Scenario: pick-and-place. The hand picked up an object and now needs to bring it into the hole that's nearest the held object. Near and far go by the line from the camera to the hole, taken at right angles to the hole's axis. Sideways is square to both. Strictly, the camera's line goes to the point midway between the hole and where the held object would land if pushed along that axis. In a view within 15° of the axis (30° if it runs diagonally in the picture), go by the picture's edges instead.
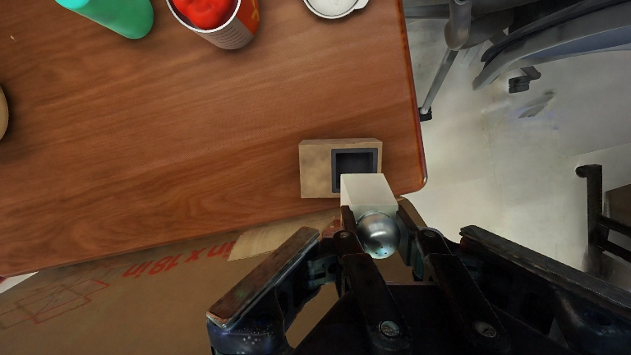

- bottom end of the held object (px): (361, 193)
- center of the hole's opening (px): (354, 170)
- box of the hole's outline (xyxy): [335, 152, 373, 188]
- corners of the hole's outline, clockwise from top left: (335, 153), (373, 152), (372, 188), (336, 188)
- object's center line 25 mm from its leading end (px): (365, 205)
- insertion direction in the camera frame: [0.05, -0.24, 0.97]
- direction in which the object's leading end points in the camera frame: [0.04, -0.30, 0.95]
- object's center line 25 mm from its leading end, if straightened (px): (365, 203)
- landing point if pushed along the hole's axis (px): (356, 182)
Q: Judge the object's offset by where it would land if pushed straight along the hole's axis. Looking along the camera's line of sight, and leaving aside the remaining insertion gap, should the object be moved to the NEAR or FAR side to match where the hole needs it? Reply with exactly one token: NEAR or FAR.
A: NEAR
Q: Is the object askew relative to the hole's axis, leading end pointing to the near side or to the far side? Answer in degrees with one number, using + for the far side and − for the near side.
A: -4
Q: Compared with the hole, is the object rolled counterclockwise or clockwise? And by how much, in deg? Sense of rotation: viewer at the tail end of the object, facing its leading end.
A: 0°
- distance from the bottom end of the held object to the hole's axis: 0.0118 m
